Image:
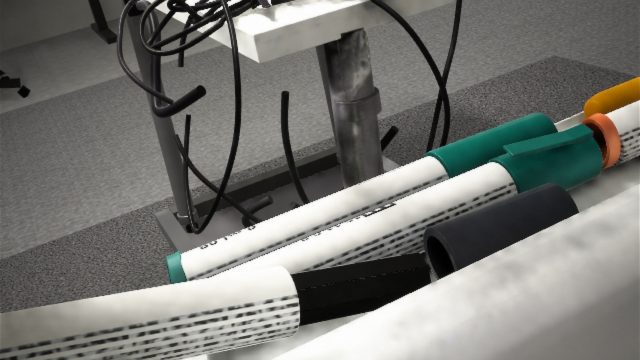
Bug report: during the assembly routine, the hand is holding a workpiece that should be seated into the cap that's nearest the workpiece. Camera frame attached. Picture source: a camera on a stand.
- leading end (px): (417, 276)
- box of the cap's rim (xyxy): [428, 235, 456, 287]
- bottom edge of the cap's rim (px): (453, 286)
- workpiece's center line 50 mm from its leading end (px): (242, 309)
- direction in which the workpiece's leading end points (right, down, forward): [0.91, -0.11, 0.40]
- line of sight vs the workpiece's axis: 59.8 degrees
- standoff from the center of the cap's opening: 9.1 mm
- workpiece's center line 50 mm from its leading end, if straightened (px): (245, 347)
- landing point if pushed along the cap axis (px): (446, 264)

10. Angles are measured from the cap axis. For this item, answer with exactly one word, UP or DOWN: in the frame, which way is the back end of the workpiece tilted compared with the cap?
UP

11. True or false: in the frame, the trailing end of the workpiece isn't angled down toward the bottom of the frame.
True

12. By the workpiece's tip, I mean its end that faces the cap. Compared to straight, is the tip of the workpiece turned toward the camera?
No

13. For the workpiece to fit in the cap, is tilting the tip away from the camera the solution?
No

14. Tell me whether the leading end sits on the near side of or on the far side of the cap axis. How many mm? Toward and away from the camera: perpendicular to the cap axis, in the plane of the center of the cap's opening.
near side, 2.6 mm

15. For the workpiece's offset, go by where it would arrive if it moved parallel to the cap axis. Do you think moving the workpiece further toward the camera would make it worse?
Yes
